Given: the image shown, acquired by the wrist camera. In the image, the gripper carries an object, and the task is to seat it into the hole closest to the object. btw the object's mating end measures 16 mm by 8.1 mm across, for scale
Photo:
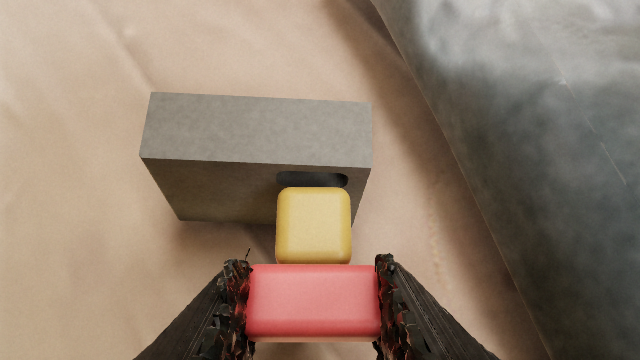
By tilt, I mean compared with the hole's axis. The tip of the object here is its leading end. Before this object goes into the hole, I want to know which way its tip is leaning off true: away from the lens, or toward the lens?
Away from the lens
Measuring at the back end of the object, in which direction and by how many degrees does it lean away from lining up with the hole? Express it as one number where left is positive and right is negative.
-2°
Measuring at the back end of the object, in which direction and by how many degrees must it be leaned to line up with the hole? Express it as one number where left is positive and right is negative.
+2°
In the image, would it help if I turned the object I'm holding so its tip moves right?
Yes
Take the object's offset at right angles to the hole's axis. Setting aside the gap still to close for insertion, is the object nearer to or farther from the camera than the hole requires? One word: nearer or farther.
nearer
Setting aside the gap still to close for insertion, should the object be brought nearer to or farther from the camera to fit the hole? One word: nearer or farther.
farther
